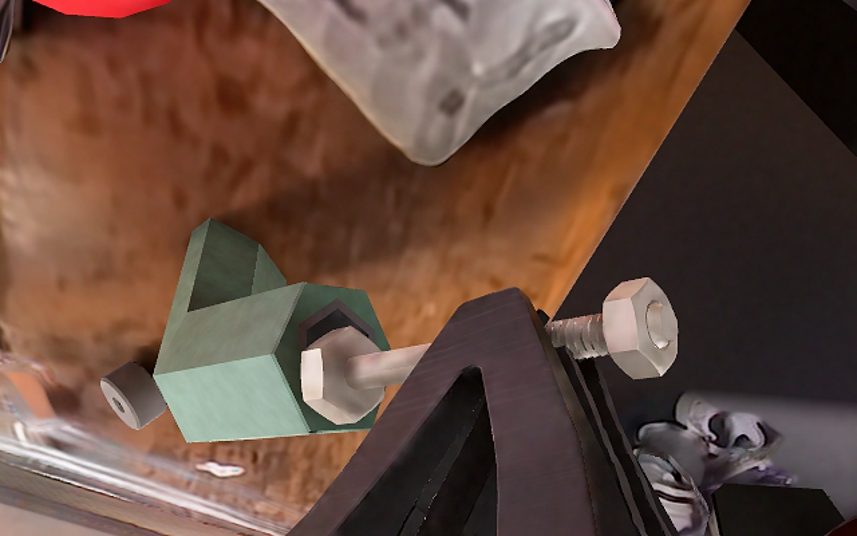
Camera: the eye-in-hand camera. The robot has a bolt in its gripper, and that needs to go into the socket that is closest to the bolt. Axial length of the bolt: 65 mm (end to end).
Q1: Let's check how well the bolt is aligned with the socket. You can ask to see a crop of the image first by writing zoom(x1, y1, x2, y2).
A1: zoom(260, 96, 700, 536)
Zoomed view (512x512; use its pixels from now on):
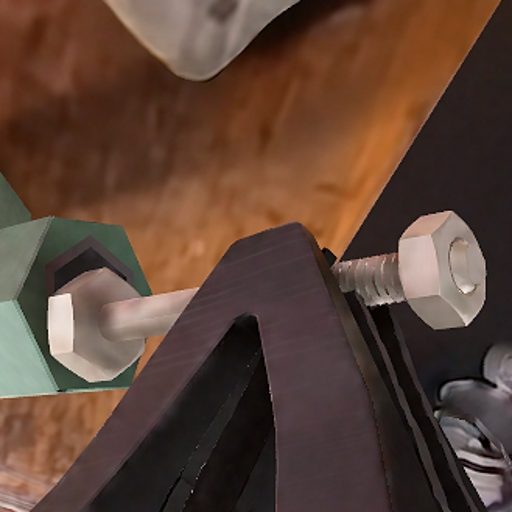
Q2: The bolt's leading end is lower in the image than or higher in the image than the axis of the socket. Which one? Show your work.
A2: Leading end at [84, 326], socket at [92, 303]
Gap along the axis ≈ 1.9 mm
Pushed straight in, it lands at [76, 328]
Its miss has a component of 21.7 px toward the bottom of the picture
Scale that way ≈ 6.34 px/mm
Offset = 21.7 / 6.34 = 3.4 mm
So: Lower
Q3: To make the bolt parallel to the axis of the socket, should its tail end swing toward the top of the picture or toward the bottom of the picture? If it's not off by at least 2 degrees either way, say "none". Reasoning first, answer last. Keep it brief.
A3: Leading end at [84, 326]
50 mm back along its center line: [356, 283]
If it were straight, that would be at [362, 286]
The difference has a component of 4.3 px toward the top of the picture
At about 8.32 px/mm, that's 4.3 / 8.32 = 0.5 mm
Its tail end leans asin(0.5 / 50) = 1° that way, so its leading end points toward the bottom of the picture
So: none
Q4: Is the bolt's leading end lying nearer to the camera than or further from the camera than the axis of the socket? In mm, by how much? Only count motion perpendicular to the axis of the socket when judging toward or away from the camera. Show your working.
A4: Leading end at [84, 326], socket at [92, 303]
Gap along the axis ≈ 1.9 mm
Pushed straight in, it lands at [76, 328]
Its miss has a component of 20.0 px nearer to the camera
Scale that way ≈ 4.65 px/mm
Offset = 20.0 / 4.65 = 4.3 mm
So: 4.3 mm nearer
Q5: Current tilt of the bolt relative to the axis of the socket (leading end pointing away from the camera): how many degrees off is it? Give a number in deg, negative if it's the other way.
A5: 1
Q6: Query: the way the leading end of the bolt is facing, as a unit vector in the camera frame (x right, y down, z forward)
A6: [-0.74, 0.19, 0.65]
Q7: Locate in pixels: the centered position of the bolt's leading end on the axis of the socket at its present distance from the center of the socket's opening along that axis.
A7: [100, 302]
